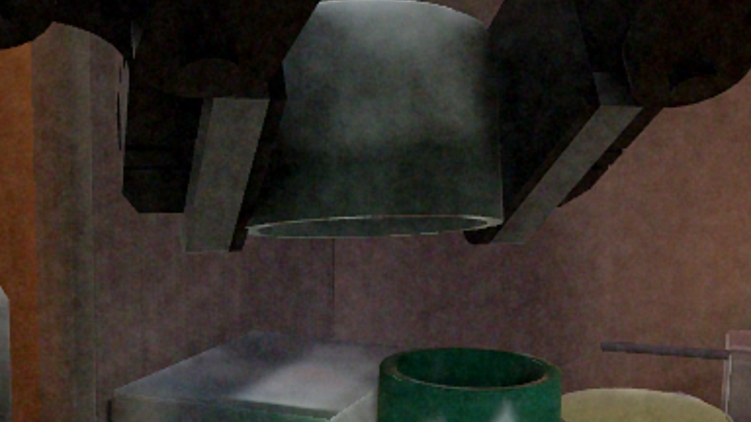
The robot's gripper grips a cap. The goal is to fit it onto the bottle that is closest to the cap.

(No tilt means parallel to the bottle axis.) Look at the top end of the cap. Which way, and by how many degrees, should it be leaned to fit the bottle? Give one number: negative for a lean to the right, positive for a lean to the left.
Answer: -4°

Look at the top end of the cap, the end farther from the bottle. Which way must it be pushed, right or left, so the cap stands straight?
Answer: Right

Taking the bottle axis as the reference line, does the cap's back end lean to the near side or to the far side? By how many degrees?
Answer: 12° to the far side

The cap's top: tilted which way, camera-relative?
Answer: Away from the camera.

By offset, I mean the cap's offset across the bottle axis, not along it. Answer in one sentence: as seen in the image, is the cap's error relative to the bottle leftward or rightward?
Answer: Its error is leftward.

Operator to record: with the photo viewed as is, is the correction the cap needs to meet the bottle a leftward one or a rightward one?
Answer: Rightward
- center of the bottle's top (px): (470, 367)
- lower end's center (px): (373, 227)
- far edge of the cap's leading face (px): (379, 236)
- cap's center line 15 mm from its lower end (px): (367, 102)

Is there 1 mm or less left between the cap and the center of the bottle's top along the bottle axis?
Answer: no
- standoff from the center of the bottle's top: 1.65 cm
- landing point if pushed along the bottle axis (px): (369, 362)
